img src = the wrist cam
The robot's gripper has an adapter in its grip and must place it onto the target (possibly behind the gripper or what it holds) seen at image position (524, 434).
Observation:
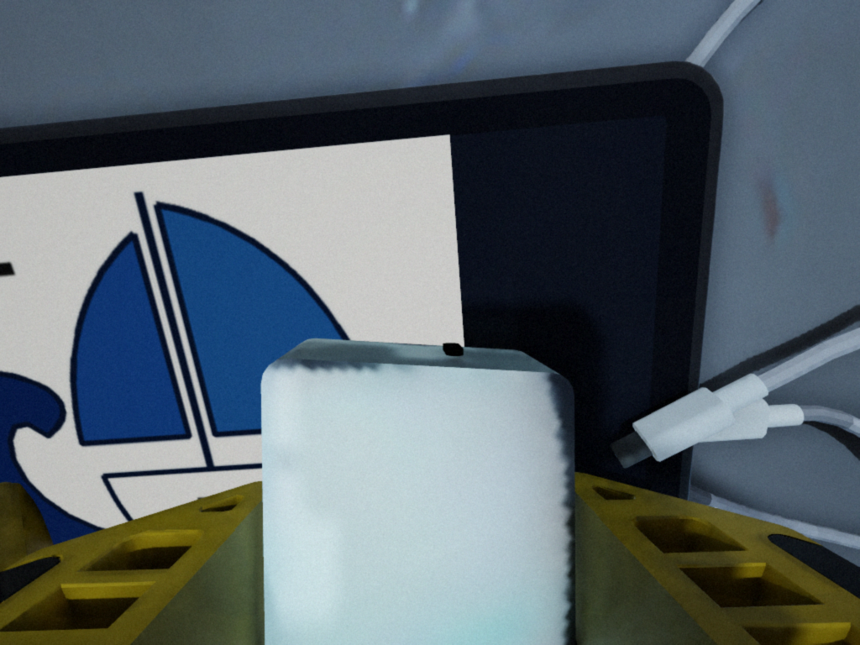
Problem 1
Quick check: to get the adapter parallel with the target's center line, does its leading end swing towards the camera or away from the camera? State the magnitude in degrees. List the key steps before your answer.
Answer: If it were straight, the adapter would be seen about 35° from end-on
It's seen about 23° from end-on
Its rear end leans 35 - 23 = 12° towards the camera, so its leading end points away from the camera
Answer: towards, 12°
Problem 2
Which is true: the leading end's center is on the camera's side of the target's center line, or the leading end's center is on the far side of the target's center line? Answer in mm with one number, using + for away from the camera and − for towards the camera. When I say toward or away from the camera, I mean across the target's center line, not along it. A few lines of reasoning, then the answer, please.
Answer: Leading end at (418, 466), target at (524, 434)
Gap along the axis ≈ 17.9 mm
Pushed straight on, it lands at (420, 424)
Its miss has a component of 25.2 px towards the camera
Scale that way ≈ 3.52 px/mm
Offset = 25.2 / 3.52 = 7.2 mm
Answer: -7.2
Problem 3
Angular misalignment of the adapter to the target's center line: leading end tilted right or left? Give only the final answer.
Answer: left
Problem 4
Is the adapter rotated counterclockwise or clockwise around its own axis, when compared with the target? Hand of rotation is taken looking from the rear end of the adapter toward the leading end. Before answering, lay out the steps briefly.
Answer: Across its leading end, its midline runs from (295, 469) to (537, 464)
Matched to the target, that would run from (296, 483) to (537, 450)
So it's rolled about 7° clockwise
Answer: clockwise
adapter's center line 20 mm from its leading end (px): (424, 513)
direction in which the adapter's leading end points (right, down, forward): [-0.07, -0.10, 0.99]
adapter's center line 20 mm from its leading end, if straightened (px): (415, 535)
